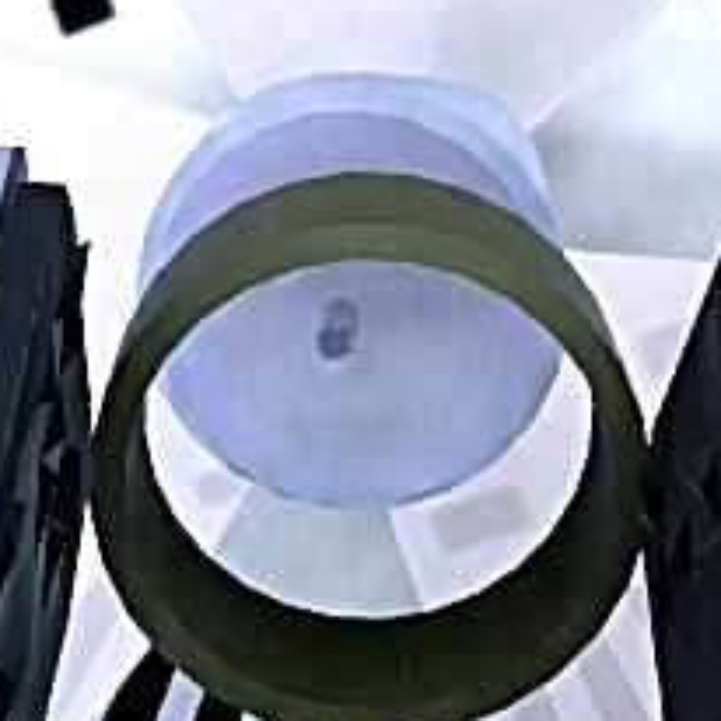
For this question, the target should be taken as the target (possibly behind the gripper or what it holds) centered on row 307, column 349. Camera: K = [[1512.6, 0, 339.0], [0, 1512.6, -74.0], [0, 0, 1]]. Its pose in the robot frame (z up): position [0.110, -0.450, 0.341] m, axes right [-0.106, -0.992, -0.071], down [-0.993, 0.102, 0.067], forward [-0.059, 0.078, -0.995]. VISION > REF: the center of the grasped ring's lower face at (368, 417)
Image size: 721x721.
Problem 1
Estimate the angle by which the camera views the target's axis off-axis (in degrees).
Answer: 18
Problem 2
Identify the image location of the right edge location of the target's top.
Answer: (560, 346)
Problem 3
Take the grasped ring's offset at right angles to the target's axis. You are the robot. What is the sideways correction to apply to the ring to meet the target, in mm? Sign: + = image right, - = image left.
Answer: -2.2 mm
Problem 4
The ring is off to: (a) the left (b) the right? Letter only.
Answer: b
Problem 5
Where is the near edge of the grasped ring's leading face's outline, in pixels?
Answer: (412, 174)
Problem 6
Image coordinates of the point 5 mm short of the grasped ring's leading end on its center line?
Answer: (368, 465)
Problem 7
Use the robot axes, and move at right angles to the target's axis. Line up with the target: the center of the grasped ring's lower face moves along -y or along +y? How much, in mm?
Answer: 2.3 mm +y
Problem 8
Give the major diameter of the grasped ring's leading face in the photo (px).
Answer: 515
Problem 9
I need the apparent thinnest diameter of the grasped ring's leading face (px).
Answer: 473
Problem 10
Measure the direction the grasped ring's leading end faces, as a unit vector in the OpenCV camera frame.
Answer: [0.01, -0.18, 0.98]
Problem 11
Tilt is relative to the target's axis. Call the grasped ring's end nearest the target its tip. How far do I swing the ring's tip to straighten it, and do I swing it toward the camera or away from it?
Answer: 6°, away from the camera
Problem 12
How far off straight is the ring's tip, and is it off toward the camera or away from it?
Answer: 6°, toward the camera
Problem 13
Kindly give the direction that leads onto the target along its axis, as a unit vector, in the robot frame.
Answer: [0.00, 0.00, -1.00]
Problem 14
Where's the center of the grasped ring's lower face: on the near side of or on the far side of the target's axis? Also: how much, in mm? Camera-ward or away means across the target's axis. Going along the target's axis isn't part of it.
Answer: 0.7 mm to the near side
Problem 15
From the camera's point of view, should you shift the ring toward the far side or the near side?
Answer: The far side
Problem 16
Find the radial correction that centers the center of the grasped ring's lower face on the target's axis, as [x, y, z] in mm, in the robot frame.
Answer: [-0.1, 2.3, 0.0]
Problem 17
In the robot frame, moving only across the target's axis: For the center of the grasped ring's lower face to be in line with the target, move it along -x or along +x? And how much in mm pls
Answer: 0.1 mm -x
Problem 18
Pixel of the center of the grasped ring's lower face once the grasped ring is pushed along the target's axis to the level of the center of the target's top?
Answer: (383, 303)
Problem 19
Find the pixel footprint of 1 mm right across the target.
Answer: 14.6
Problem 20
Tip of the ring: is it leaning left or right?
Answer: Left.
